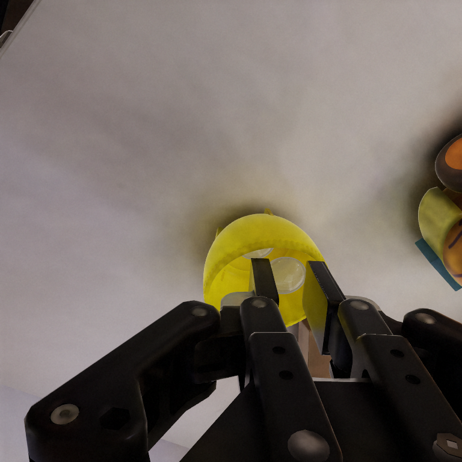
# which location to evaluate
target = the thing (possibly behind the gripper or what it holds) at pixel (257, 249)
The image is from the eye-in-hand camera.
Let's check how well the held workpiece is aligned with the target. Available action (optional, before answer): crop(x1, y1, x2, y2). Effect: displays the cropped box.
crop(210, 140, 360, 290)
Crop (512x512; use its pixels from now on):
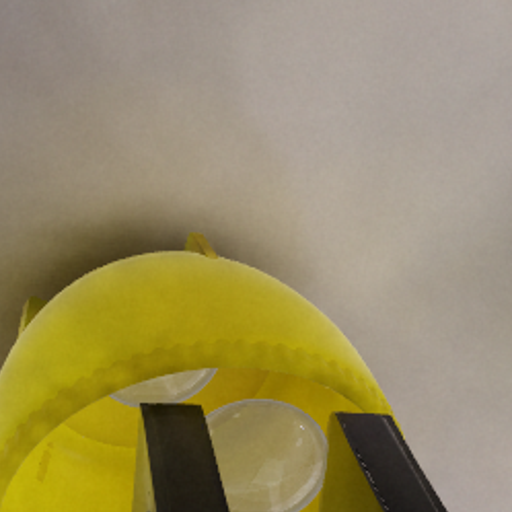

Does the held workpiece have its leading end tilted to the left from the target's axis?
no

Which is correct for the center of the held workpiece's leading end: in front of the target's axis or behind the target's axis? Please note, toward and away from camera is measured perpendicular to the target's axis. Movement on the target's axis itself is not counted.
in front

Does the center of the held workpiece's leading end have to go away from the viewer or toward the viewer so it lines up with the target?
away
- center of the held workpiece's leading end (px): x=250, y=448
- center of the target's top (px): x=161, y=374
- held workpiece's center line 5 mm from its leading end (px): x=255, y=477
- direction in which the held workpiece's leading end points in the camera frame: [-0.01, -0.64, 0.77]
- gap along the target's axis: 0.0264 m
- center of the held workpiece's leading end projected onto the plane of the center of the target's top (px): x=209, y=318
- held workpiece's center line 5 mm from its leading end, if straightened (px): x=259, y=476
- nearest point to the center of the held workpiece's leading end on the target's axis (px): x=196, y=507
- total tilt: 6 deg
